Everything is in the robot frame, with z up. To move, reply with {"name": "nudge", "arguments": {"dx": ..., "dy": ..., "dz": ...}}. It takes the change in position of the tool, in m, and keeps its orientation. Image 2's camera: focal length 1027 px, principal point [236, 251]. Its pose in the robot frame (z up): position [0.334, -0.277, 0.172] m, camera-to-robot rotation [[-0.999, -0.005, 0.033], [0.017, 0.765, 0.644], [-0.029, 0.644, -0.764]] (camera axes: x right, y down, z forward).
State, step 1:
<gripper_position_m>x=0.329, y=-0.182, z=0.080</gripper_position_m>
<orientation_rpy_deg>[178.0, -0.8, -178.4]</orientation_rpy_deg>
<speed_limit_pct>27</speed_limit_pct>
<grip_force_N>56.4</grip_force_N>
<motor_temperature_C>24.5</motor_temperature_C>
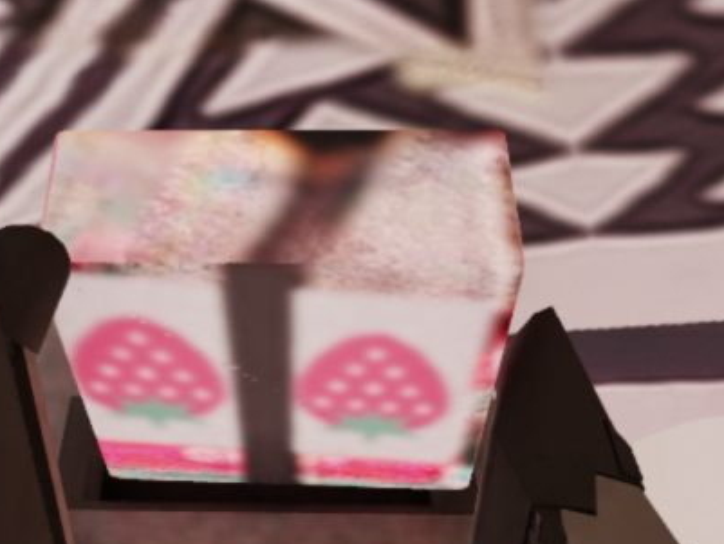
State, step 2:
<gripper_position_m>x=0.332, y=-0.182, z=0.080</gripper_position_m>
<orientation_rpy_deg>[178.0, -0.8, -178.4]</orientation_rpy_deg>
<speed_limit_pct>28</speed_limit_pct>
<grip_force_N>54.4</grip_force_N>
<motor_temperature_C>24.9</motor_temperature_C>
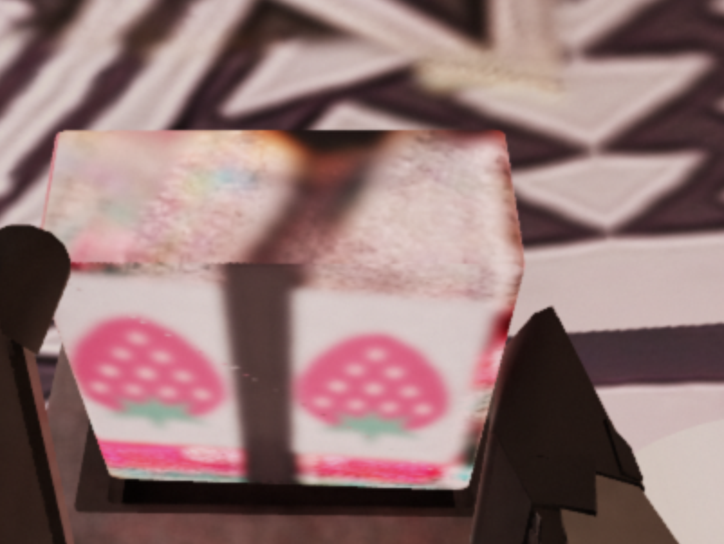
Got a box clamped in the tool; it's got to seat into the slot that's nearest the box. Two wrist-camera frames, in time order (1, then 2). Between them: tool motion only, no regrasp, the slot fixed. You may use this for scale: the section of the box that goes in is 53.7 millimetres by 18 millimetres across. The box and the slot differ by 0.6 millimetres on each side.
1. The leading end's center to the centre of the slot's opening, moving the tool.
{"name": "nudge", "arguments": {"dx": 0.000, "dy": 0.006, "dz": 0.000}}
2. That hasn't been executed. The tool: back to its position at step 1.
{"name": "nudge", "arguments": {"dx": -0.003, "dy": 0.000, "dz": 0.000}}
